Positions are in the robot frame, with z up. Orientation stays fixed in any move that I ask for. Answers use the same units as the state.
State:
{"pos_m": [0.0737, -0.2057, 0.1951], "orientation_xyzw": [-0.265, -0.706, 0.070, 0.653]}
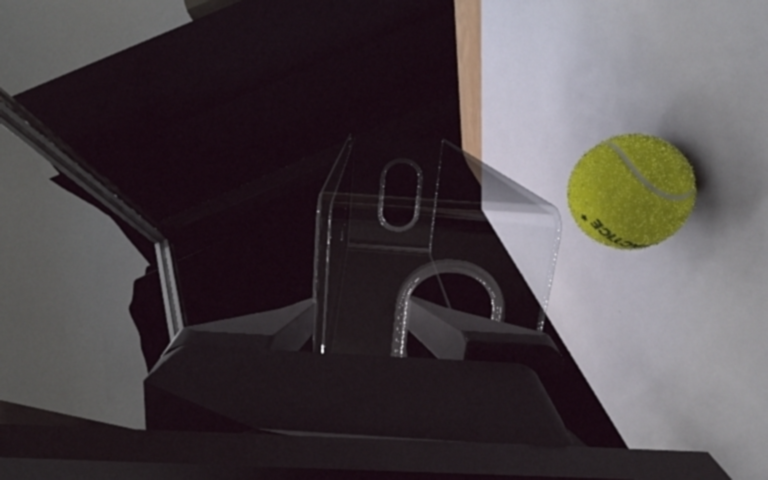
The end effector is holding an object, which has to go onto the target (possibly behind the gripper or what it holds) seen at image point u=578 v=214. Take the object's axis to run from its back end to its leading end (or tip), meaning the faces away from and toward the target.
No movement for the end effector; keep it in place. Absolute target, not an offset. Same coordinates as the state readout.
[0.0737, -0.2057, 0.1951]
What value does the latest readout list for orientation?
[-0.265, -0.706, 0.070, 0.653]
